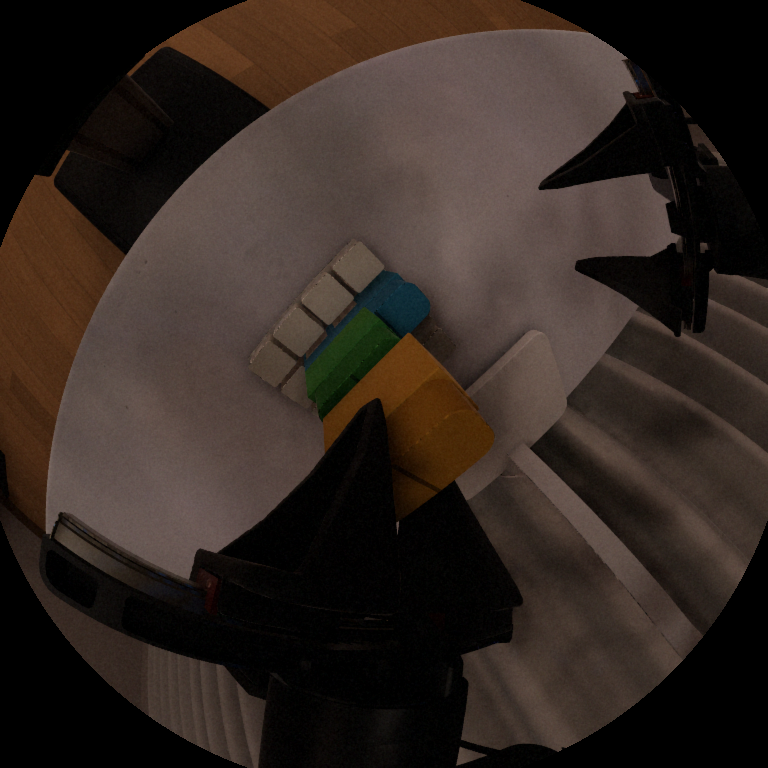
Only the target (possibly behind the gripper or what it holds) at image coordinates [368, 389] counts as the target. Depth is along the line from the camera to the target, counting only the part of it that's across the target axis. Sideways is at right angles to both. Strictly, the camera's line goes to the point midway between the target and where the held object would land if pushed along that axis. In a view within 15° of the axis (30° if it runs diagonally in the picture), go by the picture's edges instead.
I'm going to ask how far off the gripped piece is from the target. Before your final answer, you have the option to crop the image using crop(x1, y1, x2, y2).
crop(290, 280, 520, 510)
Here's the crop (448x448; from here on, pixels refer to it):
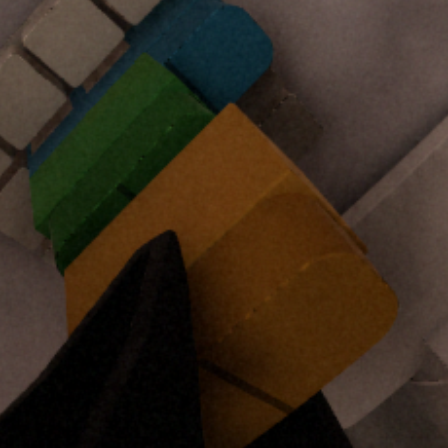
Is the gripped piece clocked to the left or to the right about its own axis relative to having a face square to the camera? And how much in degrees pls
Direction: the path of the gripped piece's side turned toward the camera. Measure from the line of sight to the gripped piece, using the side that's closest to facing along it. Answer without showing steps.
Left, 26 deg
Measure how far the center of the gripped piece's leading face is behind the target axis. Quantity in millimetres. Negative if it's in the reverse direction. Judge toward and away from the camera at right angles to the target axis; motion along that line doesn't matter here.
2.7
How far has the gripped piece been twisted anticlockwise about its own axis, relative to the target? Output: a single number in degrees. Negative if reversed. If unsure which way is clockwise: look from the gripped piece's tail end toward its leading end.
1
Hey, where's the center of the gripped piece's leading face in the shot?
(182, 222)
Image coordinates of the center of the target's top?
(153, 213)
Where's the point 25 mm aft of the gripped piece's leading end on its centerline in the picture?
(205, 280)
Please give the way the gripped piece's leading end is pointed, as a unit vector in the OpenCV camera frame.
[-0.20, -0.48, 0.85]
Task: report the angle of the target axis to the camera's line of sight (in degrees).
31 deg
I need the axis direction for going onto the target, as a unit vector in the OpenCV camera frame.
[-0.29, -0.43, 0.85]
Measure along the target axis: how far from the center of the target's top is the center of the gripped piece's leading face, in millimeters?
6.8 mm
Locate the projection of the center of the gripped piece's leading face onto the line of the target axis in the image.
(160, 225)
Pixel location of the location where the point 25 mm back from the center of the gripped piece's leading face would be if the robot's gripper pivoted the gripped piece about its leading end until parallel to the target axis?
(215, 275)
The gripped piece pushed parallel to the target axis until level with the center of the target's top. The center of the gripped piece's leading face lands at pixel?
(175, 210)
